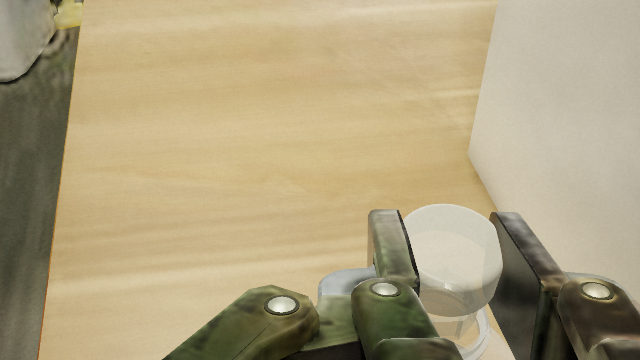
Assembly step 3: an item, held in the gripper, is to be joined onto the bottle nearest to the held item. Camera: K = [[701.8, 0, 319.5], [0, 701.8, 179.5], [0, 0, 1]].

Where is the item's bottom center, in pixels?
(443, 271)

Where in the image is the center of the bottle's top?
(440, 292)

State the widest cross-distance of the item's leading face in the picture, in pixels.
109 px

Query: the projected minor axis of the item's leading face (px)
84 px

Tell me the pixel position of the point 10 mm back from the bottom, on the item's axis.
(450, 245)

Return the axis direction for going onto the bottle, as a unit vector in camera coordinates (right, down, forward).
[-0.02, 0.76, 0.65]

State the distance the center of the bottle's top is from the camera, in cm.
18.5 cm

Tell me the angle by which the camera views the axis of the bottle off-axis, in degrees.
41.5°

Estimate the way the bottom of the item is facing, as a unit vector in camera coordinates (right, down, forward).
[-0.02, 0.70, 0.72]

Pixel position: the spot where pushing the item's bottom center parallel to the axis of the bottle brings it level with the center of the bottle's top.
(436, 308)

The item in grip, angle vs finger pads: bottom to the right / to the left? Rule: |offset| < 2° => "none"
none

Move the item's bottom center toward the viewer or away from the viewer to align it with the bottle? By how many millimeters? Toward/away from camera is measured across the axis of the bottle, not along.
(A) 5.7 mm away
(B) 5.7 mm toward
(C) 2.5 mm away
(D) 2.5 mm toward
A

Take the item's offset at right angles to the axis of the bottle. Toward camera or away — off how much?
5.7 mm toward the camera.

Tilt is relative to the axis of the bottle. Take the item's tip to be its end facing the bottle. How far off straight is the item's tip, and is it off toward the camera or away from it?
5.1°, away from the camera

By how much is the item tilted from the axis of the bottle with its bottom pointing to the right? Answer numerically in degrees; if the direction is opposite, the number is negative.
-1.3
